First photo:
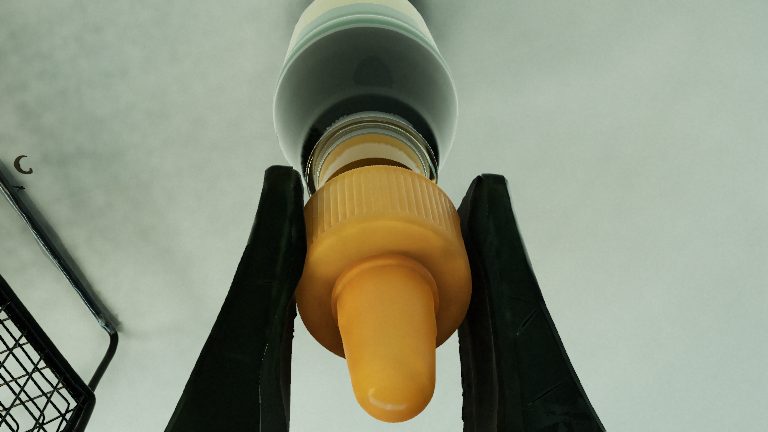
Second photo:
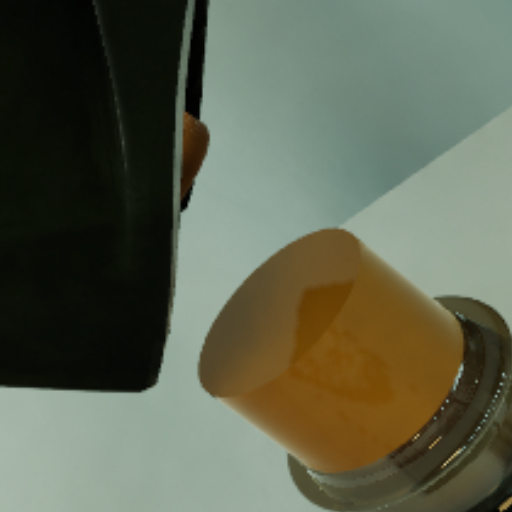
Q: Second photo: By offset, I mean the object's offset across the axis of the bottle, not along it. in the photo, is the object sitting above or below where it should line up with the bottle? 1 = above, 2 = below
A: 2
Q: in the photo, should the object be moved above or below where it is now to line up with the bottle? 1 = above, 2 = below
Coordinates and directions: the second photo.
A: 1
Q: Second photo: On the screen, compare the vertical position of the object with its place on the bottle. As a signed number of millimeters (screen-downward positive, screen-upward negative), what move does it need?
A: -3.7 mm
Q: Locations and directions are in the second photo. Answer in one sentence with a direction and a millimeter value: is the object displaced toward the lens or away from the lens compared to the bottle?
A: It is displaced 1.8 mm away from the lens.
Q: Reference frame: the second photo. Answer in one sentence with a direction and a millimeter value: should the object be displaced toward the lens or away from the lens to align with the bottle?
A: It should be displaced 1.8 mm toward the lens.
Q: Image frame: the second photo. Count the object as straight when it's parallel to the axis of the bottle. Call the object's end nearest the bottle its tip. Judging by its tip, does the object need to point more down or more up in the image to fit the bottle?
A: up
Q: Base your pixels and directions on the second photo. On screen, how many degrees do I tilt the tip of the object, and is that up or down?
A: 2.3°, up
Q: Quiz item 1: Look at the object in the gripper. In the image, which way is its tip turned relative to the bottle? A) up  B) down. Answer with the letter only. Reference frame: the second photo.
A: B
